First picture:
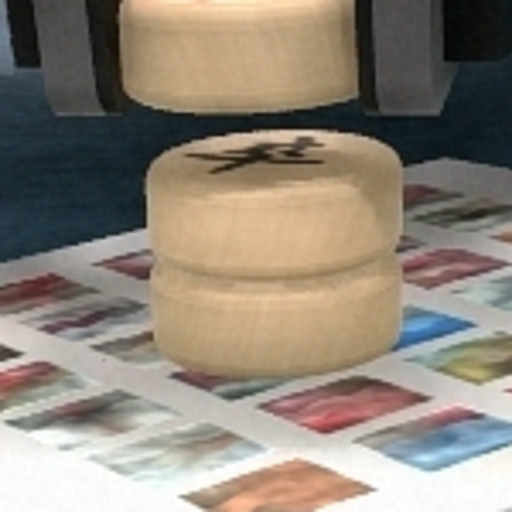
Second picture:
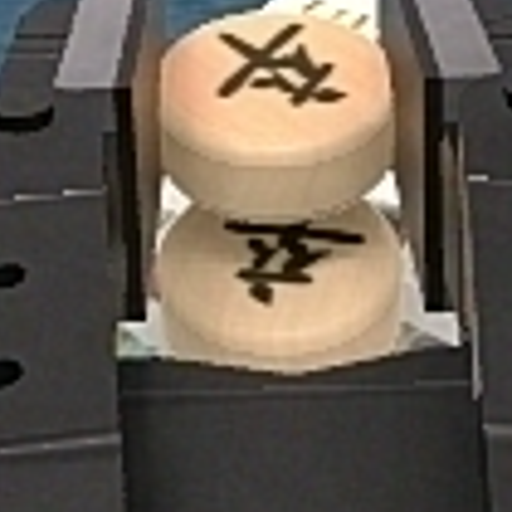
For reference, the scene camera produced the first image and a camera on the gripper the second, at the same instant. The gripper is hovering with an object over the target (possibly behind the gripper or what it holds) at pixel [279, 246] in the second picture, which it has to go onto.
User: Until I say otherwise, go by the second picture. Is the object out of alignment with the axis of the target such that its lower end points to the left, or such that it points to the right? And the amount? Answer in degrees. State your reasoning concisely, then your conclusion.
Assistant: Lower end at (276, 148)
10 mm back along its center line: (274, 69)
If it were straight, that would be at (274, 69)
The difference has a component of 0.0 px to the right
At about 9.74 px/mm, that's 0.0 / 9.74 = 0.0 mm
Its back end leans asin(0.0 / 10) = 0° that way
Answer: 0 degrees
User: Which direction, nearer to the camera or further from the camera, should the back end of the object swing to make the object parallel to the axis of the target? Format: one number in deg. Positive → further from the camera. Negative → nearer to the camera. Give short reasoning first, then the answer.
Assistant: If it were straight, the object would be seen about 52° from end-on
It's seen about 52° from end-on
Its back end leans 52 - 52 = 0°
Answer: 0
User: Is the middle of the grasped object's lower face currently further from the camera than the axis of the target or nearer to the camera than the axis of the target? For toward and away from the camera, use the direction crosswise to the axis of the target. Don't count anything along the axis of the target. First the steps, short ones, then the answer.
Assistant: The second picture: lower end at (276, 148), target at (279, 246)
The first picture: lower end at (254, 89), target at (272, 154)
Let g be the gap along the axis, d the offset away from the second picture's camera, and s the offset to the right in the second picture
s ≈ 0.1 mm
In the second picture it looks 9.8 mm out along the axis: 0.75 g + 0.67 d = 9.8
In the first picture it looks 6.2 mm out along the axis: 0.97 g - 0.22 d + 0.05 s = 6.2
Solving: g = 7.7 mm, d = 6.0 mm
Answer: Further
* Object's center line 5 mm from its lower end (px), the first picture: (253, 36)
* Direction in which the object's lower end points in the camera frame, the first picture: [0.07, 0.92, 0.38]
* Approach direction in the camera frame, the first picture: [0.07, 0.92, 0.38]
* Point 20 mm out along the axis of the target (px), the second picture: (273, 86)
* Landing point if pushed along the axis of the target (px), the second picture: (278, 206)
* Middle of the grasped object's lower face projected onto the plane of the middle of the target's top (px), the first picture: (257, 168)
